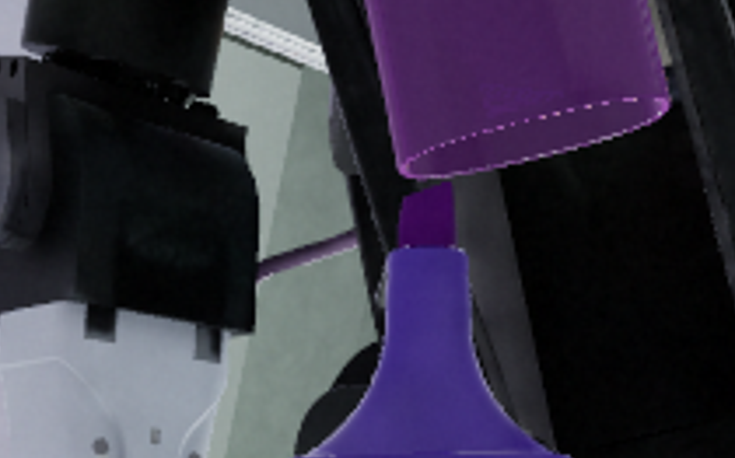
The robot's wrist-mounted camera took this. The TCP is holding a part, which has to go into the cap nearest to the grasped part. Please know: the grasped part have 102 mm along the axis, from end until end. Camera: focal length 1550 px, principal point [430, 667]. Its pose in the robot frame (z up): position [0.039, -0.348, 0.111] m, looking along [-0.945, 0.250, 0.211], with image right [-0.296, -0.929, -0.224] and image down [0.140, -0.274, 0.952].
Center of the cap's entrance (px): [533, 139]
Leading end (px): [428, 182]
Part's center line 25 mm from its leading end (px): [429, 449]
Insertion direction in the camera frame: [-0.21, -0.97, -0.08]
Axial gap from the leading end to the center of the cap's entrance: 3 mm
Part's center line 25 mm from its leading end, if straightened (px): [484, 443]
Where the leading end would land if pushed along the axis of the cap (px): [421, 150]

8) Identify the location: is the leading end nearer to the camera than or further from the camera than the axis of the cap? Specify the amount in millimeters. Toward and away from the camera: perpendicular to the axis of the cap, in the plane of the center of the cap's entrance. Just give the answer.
Nearer, 6 mm

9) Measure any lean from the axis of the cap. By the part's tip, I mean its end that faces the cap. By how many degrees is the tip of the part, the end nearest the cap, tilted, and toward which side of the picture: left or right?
11.9° to the right

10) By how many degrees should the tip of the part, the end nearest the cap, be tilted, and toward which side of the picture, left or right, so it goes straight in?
11.9° to the left

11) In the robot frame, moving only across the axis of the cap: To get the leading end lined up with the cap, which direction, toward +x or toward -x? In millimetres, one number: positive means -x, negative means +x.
8

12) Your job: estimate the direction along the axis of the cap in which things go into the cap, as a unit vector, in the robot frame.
[0.00, 0.45, -0.90]

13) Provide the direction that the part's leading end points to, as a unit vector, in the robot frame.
[-0.08, 0.26, -0.96]

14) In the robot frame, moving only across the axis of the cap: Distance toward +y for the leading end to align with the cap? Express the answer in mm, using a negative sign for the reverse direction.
-8
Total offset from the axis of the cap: 12 mm
